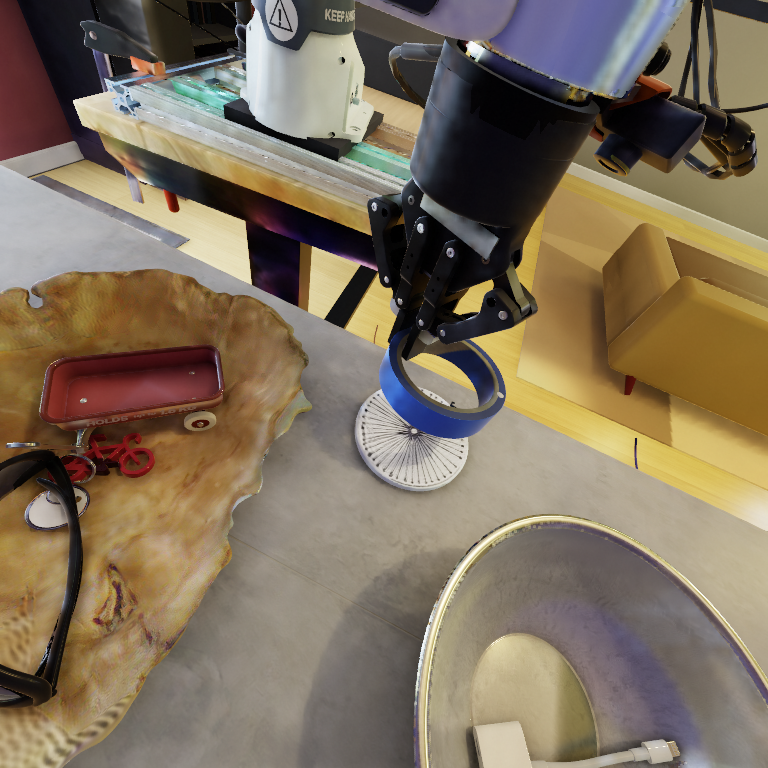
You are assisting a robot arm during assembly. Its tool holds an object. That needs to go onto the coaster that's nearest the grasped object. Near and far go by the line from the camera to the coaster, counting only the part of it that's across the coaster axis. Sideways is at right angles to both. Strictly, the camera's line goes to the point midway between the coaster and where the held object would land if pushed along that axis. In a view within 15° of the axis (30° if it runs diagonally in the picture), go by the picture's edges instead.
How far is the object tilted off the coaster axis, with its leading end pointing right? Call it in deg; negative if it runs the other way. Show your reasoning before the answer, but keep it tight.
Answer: Leading end at (435, 387)
20 mm back along its center line: (446, 371)
If it were straight, that would be at (444, 371)
The difference has a component of 1.4 px right
At about 1.35 px/mm, that's 1.4 / 1.35 = 1.0 mm
Its upper end leans asin(1.0 / 20) = 3° that way, so its leading end points left
Final answer: -3
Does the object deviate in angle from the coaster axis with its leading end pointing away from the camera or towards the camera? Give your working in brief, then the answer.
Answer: Leading end at (435, 387)
20 mm back along its center line: (446, 371)
If it were straight, that would be at (444, 371)
The difference has a component of 1.6 px away from the camera
At about 0.95 px/mm, that's 1.6 / 0.95 = 1.7 mm
Its upper end leans asin(1.7 / 20) = 5° that way, so its leading end points towards the camera
Final answer: Towards
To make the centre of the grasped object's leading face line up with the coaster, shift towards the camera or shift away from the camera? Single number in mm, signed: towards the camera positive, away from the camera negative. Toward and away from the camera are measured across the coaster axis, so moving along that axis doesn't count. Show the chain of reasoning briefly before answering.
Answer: Leading end at (435, 387), coaster at (413, 431)
Gap along the axis ≈ 51.9 mm
Pushed straight on, it lands at (416, 421)
Its miss has a component of 10.4 px away from the camera
Scale that way ≈ 0.91 px/mm
Offset = 10.4 / 0.91 = 11.4 mm
Final answer: 11.4
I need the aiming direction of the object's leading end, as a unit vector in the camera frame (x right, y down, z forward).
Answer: [-0.30, 0.62, 0.72]
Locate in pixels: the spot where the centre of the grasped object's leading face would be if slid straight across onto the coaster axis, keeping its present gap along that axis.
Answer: (432, 398)
